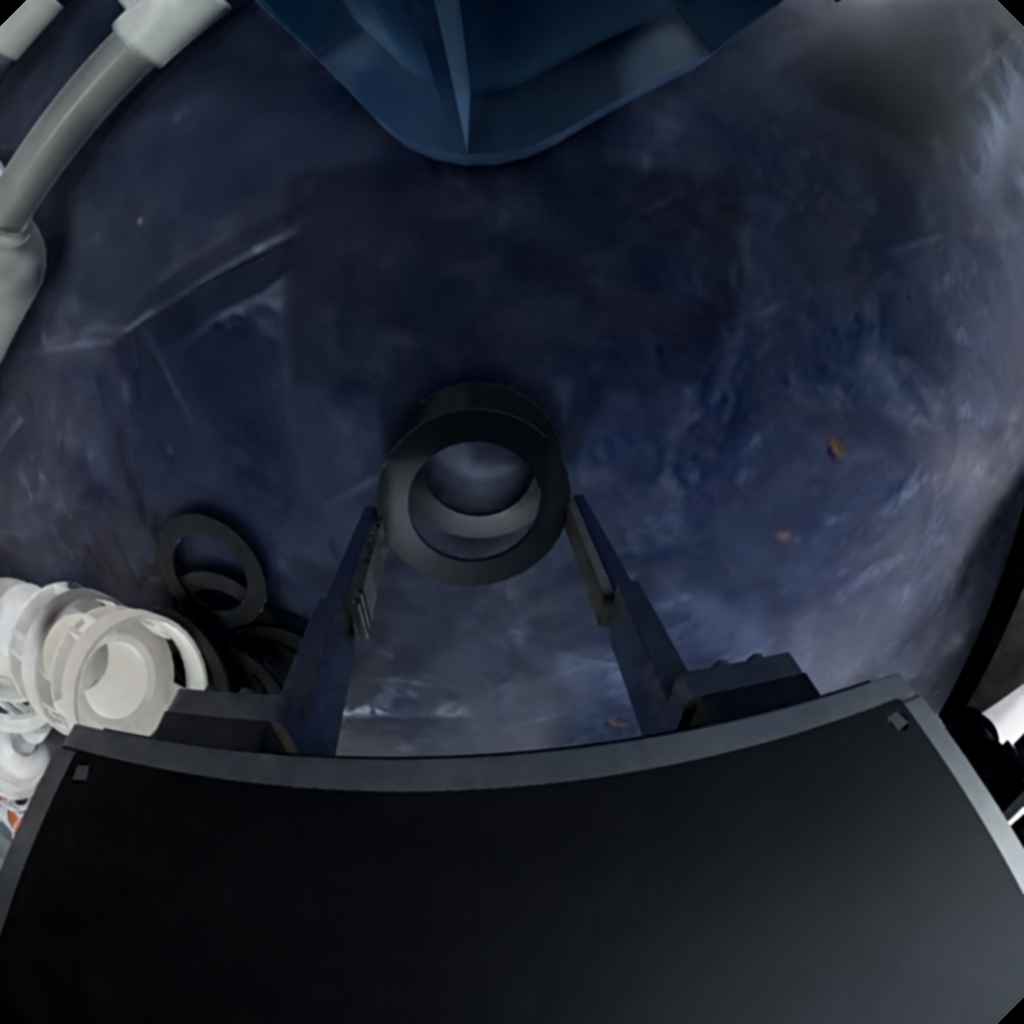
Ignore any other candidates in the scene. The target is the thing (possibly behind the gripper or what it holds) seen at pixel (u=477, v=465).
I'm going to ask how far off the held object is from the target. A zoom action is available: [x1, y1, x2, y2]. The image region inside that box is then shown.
[300, 260, 650, 610]
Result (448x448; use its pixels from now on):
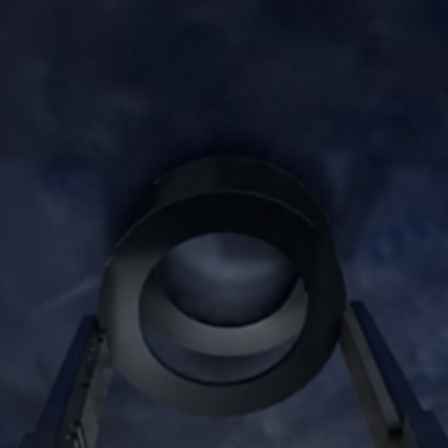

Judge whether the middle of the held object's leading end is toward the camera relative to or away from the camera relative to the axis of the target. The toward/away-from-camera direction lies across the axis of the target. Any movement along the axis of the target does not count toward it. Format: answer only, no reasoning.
away

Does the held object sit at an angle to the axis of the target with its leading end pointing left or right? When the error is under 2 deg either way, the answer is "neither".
left

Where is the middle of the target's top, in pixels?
(227, 263)

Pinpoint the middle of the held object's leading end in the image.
(222, 310)

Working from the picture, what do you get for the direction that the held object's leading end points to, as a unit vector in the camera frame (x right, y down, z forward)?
[-0.13, -0.45, 0.88]

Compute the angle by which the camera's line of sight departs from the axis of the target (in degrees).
22 deg

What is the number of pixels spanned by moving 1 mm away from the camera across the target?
3.1

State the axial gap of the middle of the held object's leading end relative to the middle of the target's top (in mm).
27.6 mm

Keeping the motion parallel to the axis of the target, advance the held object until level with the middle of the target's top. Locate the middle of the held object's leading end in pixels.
(226, 269)
